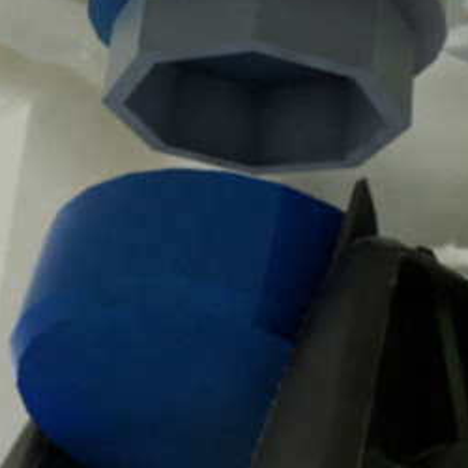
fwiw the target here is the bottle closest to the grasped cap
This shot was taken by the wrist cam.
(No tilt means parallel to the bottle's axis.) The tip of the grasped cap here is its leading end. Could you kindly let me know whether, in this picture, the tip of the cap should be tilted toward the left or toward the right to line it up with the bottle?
The tip should be tilted toward the left.
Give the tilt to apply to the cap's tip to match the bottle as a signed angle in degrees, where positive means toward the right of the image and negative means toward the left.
-6°
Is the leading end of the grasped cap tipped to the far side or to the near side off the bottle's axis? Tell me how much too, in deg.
16° to the far side
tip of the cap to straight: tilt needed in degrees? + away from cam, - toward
-16°
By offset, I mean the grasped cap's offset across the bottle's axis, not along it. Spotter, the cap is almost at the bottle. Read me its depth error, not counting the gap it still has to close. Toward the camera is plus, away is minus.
-4.9 mm
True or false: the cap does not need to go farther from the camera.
True
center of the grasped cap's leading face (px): (227, 295)
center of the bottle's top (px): (253, 115)
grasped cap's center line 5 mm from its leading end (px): (213, 356)
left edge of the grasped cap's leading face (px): (42, 258)
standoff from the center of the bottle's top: 11.2 mm
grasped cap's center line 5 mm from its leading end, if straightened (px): (221, 367)
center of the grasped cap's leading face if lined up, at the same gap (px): (238, 271)
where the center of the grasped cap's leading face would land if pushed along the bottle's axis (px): (241, 144)
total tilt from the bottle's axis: 17°
